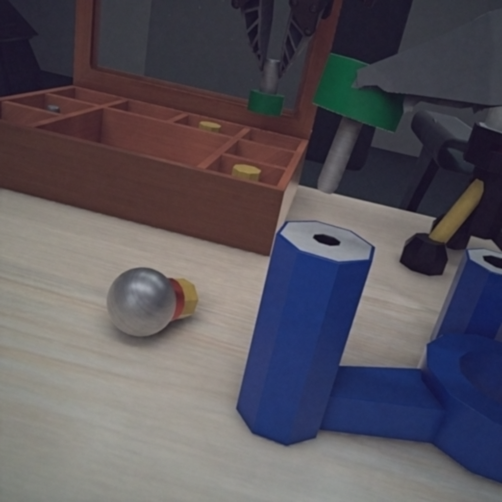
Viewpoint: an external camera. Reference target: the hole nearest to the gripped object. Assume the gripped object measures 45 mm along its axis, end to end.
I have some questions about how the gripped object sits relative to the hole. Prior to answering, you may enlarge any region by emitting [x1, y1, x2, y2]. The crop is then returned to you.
[220, 90, 410, 280]
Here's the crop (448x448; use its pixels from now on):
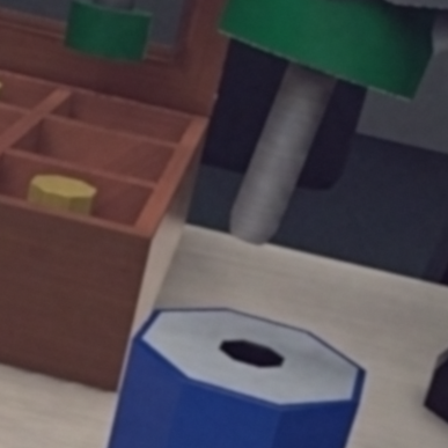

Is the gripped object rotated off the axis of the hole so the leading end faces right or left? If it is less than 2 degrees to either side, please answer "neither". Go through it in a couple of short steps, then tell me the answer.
Leading end at [246, 239]
30 mm back along its center line: [320, 52]
If it were straight, that would be at [297, 46]
The difference has a component of 24.3 px right
At about 6.83 px/mm, that's 24.3 / 6.83 = 3.6 mm
Its top leans asin(3.6 / 30) = 7° that way, so its leading end points left
So: Left

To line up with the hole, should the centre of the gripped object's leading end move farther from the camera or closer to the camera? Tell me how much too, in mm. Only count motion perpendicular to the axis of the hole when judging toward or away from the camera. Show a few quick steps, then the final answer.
Leading end at [246, 239], hole at [251, 353]
Gap along the axis ≈ 16.6 mm
Pushed straight in, it lands at [221, 336]
Its miss has a component of 9.2 px farther from the camera
Scale that way ≈ 2.21 px/mm
Offset = 9.2 / 2.21 = 4.2 mm
So: Closer, 4.2 mm

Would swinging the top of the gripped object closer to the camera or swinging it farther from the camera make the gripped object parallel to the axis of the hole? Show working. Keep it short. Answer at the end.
If it were straight, the gripped object would be seen about 74° from end-on
It's seen about 80° from end-on
Its top leans 80 - 74 = 6° farther from the camera, so its leading end points closer to the camera
So: Closer
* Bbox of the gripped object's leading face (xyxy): [227, 231, 266, 247]
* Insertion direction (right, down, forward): [-0.19, 0.89, 0.41]
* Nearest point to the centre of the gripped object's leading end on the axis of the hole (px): [278, 255]
